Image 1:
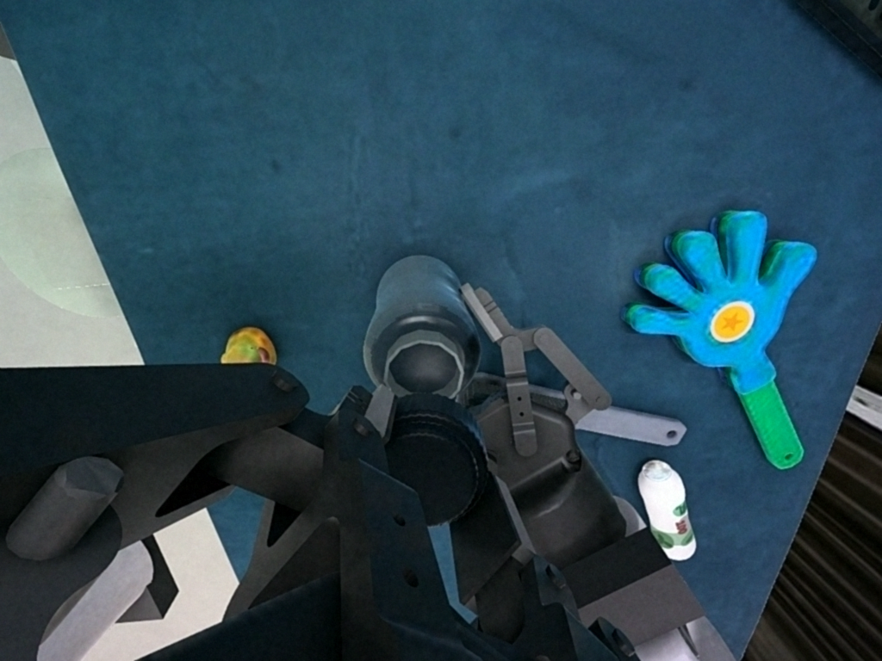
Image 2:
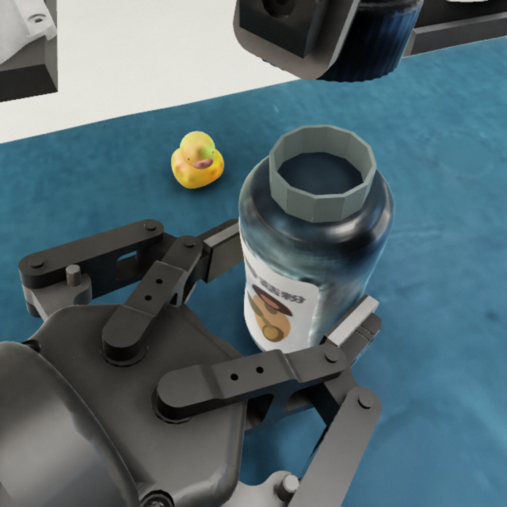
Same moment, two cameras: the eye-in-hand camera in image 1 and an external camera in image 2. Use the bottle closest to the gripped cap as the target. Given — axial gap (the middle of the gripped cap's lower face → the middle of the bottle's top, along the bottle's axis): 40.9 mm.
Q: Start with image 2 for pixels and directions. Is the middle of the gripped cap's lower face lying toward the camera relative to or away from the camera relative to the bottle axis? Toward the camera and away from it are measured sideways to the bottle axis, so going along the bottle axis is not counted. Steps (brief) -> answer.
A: Image 2: leading end at (319, 42), bottle at (322, 158)
Image 1: leading end at (425, 446), bottle at (423, 376)
Let g be the gap along the axis, d the offset away from image 2's camera, and s the offset to the right in image 2
s ≈ -5.0 mm
In image 2 it looks 28.5 mm out along the axis: 0.73 g + 0.68 d + 0.02 s = 28.5
In image 1 it looks -0.2 mm across the axis (right is positive): -0.92 d + 0.39 s = -0.2
Solving: g = 40.9 mm, d = -1.9 mm
So: Toward
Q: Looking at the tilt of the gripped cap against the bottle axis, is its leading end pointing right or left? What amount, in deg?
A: Left, 7°
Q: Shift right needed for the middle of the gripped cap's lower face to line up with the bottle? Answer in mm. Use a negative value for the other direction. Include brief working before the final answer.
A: Leading end at (319, 42), bottle at (322, 158)
Gap along the axis ≈ 40.9 mm
Pushed straight on, it lands at (306, 160)
Its miss has a component of 15.0 px left
Scale that way ≈ 3.0 px/mm
Offset = 15.0 / 3.0 = 5.0 mm
So: 5.0
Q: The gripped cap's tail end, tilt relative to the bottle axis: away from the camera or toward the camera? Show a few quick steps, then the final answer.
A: If it were straight, the gripped cap would be seen about 61° from end-on
It's seen about 69° from end-on
Its tail end leans 69 - 61 = 8° away from the camera, so its leading end points toward the camera
So: Away
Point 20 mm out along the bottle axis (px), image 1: (424, 401)
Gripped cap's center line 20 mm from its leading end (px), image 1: (420, 481)
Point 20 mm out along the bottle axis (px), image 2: (329, 108)
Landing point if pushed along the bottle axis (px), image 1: (423, 386)
